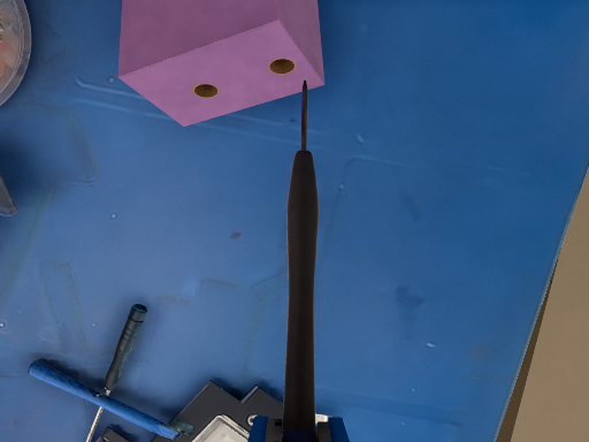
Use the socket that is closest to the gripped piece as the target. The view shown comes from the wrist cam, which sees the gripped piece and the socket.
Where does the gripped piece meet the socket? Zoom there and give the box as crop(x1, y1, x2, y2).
crop(240, 50, 370, 180)
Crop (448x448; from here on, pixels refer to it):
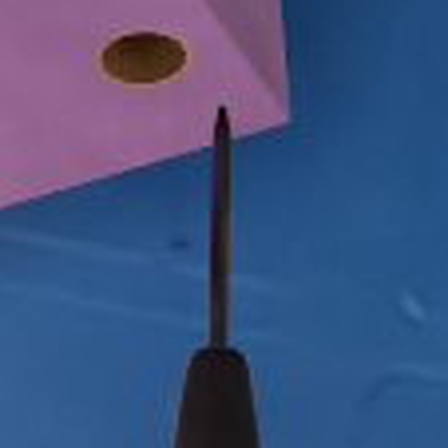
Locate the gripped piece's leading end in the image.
(222, 106)
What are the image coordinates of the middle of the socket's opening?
(143, 58)
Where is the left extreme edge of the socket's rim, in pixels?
(101, 61)
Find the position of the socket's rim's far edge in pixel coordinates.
(146, 83)
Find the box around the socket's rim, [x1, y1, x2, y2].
[101, 32, 185, 83]
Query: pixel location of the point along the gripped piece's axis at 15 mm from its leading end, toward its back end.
(220, 252)
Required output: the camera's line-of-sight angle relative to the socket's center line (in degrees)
55
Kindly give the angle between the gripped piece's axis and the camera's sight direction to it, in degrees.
56
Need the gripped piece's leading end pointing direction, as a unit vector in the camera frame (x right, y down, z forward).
[0.02, -0.94, 0.33]
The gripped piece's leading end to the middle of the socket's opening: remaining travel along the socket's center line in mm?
3.8 mm
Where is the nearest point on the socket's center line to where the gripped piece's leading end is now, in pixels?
(145, 94)
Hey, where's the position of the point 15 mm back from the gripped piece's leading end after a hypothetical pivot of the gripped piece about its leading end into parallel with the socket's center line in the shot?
(233, 252)
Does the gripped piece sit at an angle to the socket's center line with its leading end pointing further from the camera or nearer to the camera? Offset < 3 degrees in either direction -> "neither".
neither
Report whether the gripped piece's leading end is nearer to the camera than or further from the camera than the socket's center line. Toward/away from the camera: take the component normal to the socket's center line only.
Further
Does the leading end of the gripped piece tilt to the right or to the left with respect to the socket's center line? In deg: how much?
5 degrees right
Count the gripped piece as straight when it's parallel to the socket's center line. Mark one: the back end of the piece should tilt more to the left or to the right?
right
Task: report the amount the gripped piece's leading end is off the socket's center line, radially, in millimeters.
7.3
